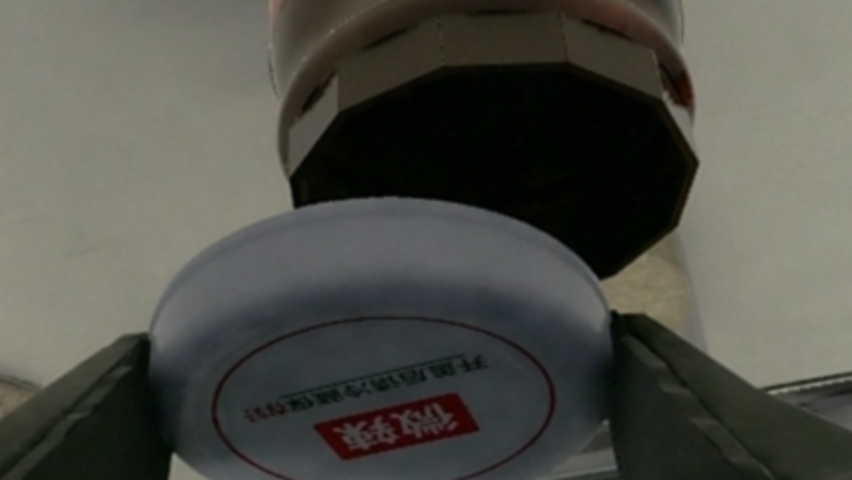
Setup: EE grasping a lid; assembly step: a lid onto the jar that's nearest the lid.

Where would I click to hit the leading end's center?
(382, 346)
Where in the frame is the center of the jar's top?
(492, 204)
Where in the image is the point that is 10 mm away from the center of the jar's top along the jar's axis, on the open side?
(499, 265)
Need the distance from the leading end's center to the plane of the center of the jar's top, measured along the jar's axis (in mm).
15 mm
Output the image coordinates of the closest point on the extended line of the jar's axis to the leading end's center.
(502, 294)
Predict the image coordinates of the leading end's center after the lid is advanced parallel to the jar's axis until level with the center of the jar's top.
(379, 259)
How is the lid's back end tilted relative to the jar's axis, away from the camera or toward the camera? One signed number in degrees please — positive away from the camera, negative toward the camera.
-4
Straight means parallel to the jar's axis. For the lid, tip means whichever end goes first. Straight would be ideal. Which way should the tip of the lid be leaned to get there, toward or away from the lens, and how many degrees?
Toward the lens, 4°
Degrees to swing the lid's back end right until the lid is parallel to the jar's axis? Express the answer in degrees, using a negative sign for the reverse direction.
0
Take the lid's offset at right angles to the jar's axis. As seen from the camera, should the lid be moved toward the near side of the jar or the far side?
near
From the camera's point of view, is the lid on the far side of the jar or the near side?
The far side
